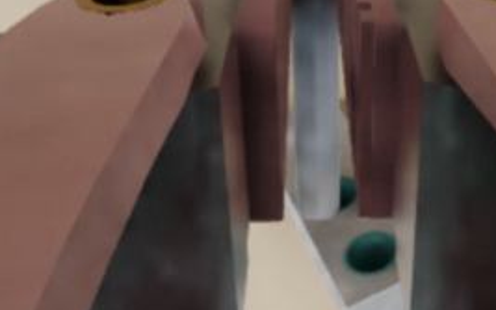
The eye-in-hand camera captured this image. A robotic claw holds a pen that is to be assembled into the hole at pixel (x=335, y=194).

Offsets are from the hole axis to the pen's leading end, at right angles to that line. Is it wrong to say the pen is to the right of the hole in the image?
Yes
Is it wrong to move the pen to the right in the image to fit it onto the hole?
No
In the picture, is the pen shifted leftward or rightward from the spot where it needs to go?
It's shifted leftward.
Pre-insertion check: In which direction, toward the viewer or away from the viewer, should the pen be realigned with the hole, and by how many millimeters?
Away from the viewer, 6 mm
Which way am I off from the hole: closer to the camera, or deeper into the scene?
Closer to the camera.
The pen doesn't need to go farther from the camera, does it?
Yes, it does.
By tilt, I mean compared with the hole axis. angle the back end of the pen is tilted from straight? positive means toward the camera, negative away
-2°
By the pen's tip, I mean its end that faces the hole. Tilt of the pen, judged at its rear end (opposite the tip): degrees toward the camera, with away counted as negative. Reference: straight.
-2°
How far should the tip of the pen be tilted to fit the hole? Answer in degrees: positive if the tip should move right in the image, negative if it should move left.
+16°
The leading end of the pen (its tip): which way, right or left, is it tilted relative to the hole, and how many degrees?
Left, 16°
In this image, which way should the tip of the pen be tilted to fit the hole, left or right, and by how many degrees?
Right, 16 degrees
